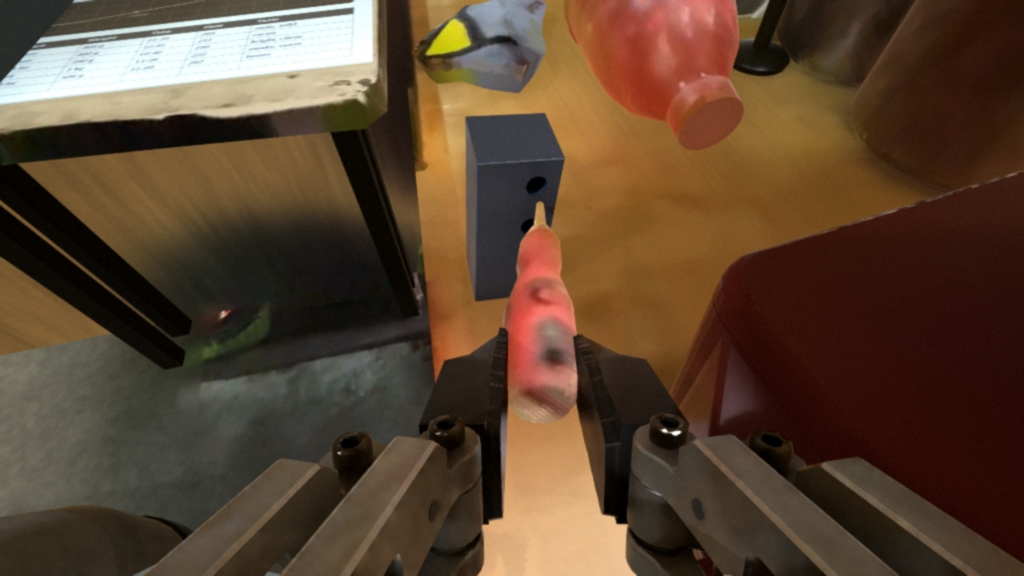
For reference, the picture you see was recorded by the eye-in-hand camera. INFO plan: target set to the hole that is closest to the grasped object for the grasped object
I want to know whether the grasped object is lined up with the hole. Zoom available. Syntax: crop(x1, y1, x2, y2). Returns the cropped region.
crop(490, 150, 610, 270)
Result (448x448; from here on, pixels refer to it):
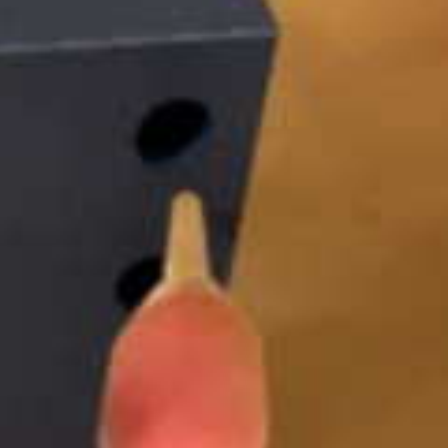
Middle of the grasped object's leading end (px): (186, 205)
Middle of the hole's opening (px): (174, 135)
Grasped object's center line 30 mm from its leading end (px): (191, 386)
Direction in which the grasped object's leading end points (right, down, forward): [0.03, -0.71, 0.71]
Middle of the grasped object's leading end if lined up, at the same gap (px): (181, 154)
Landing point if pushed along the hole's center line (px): (180, 187)
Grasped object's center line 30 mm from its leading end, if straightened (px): (260, 413)
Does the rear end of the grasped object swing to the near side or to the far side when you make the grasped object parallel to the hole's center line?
Far side
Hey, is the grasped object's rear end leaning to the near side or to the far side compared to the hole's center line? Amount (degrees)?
Near side, 12°
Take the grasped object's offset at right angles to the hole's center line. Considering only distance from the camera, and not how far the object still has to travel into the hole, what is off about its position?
It is too far from the camera
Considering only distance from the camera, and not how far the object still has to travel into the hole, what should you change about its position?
Move it closer to the camera
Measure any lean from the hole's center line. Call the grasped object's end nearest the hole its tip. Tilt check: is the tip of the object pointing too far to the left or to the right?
right
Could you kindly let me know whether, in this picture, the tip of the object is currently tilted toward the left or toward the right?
The tip is tilted toward the right.
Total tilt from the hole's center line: 16°
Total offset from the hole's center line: 7 mm
